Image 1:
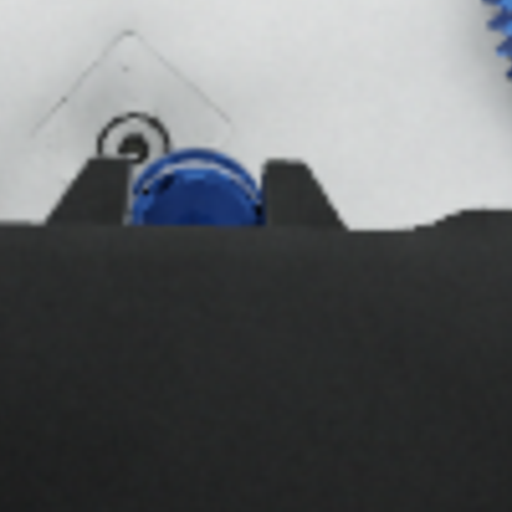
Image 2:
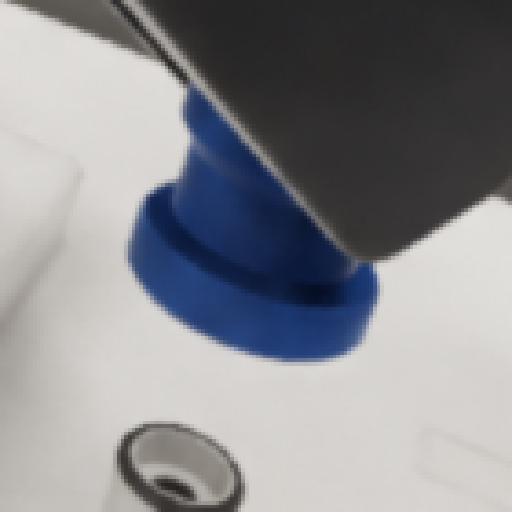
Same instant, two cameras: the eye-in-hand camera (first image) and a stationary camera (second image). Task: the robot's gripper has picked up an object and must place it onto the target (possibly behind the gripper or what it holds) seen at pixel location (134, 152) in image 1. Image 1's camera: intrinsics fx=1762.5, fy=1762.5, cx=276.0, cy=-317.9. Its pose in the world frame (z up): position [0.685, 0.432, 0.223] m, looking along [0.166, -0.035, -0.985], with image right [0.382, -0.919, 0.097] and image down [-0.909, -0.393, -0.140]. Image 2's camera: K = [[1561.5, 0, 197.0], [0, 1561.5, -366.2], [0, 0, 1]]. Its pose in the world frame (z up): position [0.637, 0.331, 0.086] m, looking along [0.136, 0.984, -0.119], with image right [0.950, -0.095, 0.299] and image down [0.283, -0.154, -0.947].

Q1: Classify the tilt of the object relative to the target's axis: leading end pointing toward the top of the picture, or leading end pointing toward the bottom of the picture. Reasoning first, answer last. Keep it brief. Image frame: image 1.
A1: Leading end at (195, 219)
10 mm back along its center line: (195, 233)
If it were straight, that would be at (200, 236)
The difference has a component of 2.9 px toward the top of the picture
At about 10.95 px/mm, that's 2.9 / 10.95 = 0.3 mm
Its tail end leans asin(0.3 / 10) = 2° that way, so its leading end points toward the bottom of the picture
So: down
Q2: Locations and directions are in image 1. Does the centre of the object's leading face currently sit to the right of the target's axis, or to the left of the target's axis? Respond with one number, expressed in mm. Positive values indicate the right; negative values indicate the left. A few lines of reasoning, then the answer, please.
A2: Leading end at (195, 219), target at (134, 152)
Gap along the axis ≈ 16.1 mm
Pushed straight on, it lands at (187, 195)
Its miss has a component of 54.1 px to the right
Scale that way ≈ 9.18 px/mm
Offset = 54.1 / 9.18 = 5.9 mm
So: 5.9
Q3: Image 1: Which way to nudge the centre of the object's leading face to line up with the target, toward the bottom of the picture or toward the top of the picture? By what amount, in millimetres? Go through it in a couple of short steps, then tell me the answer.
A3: Leading end at (195, 219), target at (134, 152)
Gap along the axis ≈ 16.1 mm
Pushed straight on, it lands at (187, 195)
Its miss has a component of 44.2 px toward the bottom of the picture
Scale that way ≈ 9.43 px/mm
Offset = 44.2 / 9.43 = 4.7 mm
So: 4.7 mm up
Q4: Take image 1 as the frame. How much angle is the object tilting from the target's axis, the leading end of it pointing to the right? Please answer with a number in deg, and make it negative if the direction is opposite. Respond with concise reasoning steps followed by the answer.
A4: Leading end at (195, 219)
10 mm back along its center line: (195, 233)
If it were straight, that would be at (200, 236)
The difference has a component of 5.7 px to the left
At about 10.58 px/mm, that's 5.7 / 10.58 = 0.5 mm
Its tail end leans asin(0.5 / 10) = 3° that way, so its leading end points to the right
So: 3
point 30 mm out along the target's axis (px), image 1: (139, 192)
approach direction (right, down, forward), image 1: [-0.10, 0.14, 0.99]
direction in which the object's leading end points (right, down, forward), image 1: [-0.04, 0.17, 0.99]
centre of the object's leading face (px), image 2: (244, 292)
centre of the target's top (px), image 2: (183, 464)
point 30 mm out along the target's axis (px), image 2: (330, 26)
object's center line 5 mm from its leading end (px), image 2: (270, 210)
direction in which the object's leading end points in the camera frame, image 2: [-0.30, 0.95, 0.06]
